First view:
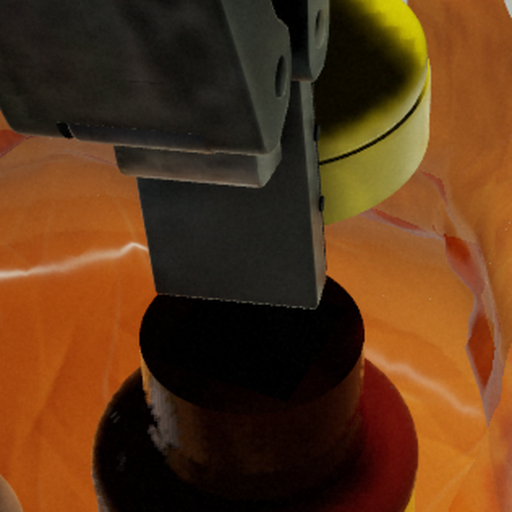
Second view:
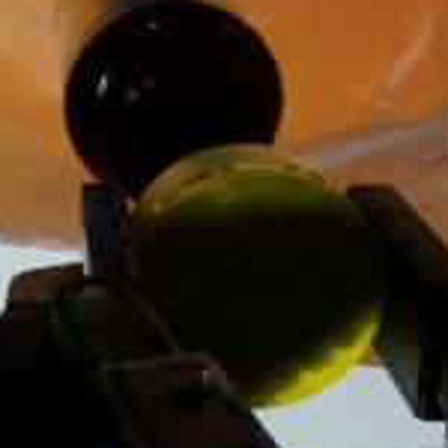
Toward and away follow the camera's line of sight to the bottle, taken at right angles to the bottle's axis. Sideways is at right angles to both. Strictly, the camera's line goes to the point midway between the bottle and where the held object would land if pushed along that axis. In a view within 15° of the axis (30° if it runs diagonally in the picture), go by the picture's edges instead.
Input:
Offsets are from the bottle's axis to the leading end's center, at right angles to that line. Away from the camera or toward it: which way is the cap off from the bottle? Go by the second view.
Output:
away
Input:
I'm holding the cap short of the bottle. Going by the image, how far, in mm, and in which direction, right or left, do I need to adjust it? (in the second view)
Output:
0.7 mm, left
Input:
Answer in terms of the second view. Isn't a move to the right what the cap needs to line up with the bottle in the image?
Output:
No
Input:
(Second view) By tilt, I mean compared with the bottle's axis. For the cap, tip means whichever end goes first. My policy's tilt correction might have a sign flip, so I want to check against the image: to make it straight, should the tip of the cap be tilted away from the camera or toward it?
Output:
The tip should be tilted toward the camera.
